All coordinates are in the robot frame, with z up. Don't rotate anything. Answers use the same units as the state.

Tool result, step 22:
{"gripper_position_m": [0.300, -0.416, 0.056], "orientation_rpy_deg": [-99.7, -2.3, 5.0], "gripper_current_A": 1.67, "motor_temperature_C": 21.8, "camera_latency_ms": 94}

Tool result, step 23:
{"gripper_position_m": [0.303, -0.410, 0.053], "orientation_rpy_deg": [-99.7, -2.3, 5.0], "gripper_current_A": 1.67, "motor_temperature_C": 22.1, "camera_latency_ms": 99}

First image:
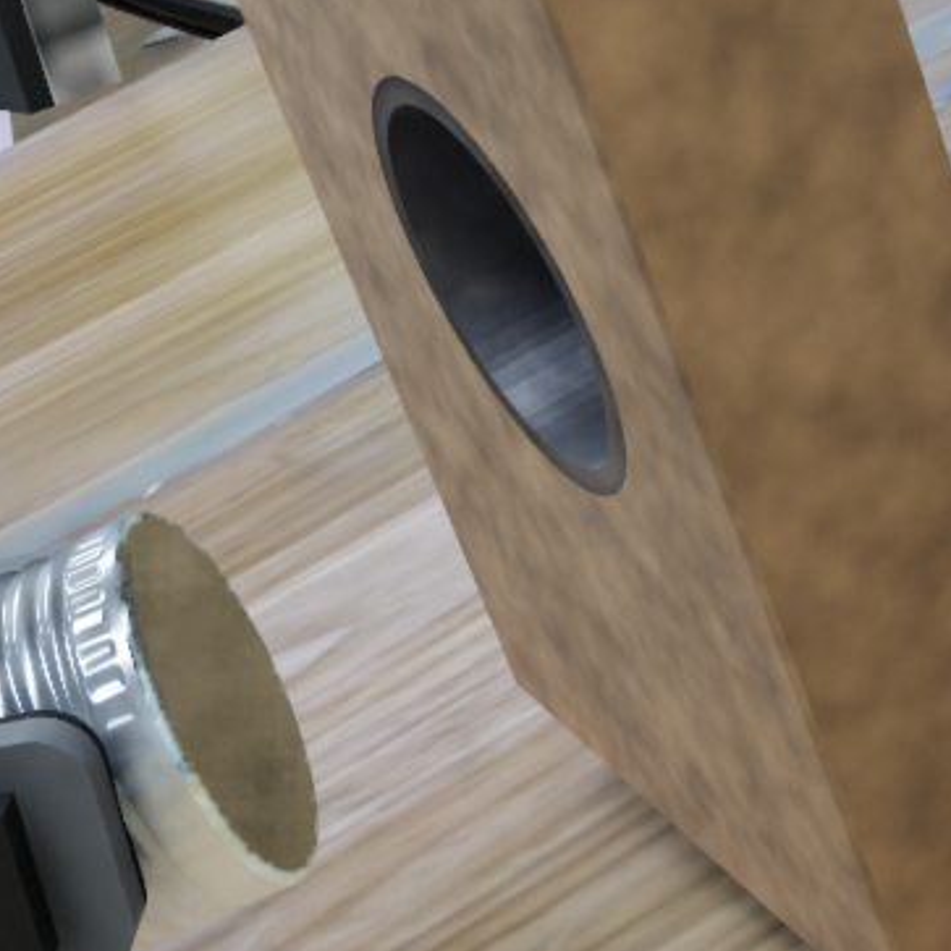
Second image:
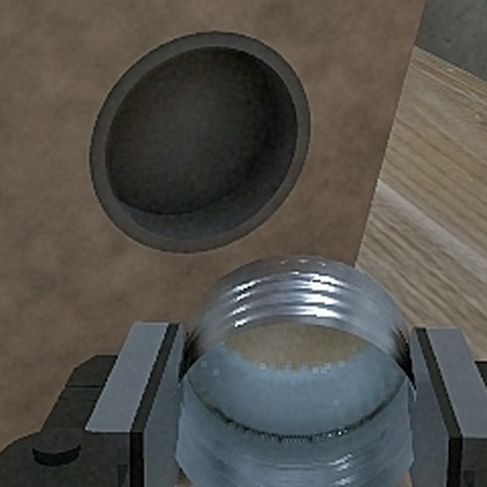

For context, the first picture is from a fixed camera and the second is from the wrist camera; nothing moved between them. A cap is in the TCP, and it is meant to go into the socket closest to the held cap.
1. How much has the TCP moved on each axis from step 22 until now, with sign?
[0.003, 0.006, -0.003]

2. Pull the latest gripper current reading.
1.67 A

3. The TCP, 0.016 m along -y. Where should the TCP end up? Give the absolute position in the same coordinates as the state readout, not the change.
[0.303, -0.426, 0.053]
